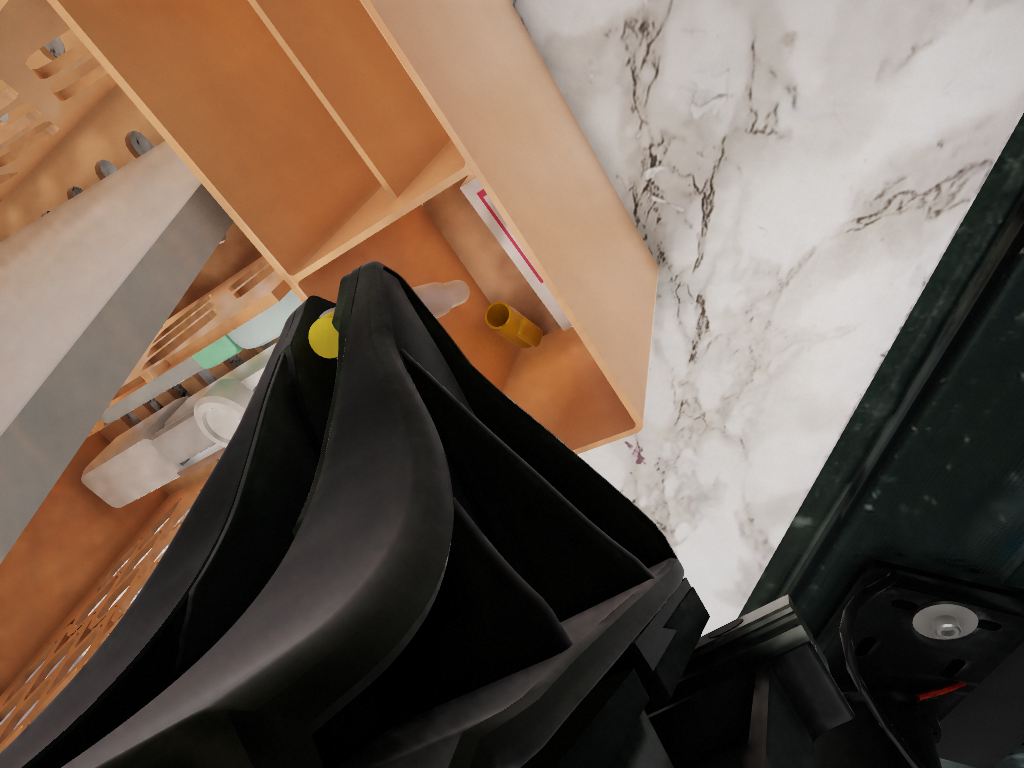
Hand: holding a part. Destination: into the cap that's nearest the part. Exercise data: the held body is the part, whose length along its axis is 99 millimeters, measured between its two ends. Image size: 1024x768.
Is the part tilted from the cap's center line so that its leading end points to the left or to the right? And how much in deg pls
Left, 11°
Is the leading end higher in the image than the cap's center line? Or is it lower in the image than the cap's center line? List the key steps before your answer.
Leading end at [457, 292], cap at [497, 315]
Gap along the axis ≈ 25.1 mm
Pushed straight in, it lands at [489, 313]
Its miss has a component of 2.5 px toward the top of the picture
Scale that way ≈ 2.78 px/mm
Offset = 2.5 / 2.78 = 0.9 mm
So: Higher
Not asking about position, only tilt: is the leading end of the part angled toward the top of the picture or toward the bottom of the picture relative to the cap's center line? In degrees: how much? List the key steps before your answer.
Leading end at [457, 292]
50 mm back along its center line: [410, 308]
If it were straight, that would be at [369, 231]
The difference has a component of 76.0 px toward the bottom of the picture
At about 3.88 px/mm, that's 76.0 / 3.88 = 19.6 mm
Its tail end leans asin(19.6 / 50) = 23° that way, so its leading end points toward the top of the picture
So: Up, 23°
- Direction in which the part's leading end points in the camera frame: [0.15, -0.21, 0.97]
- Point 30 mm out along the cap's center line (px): [460, 288]
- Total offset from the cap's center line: 3.3 mm
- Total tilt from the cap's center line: 26°
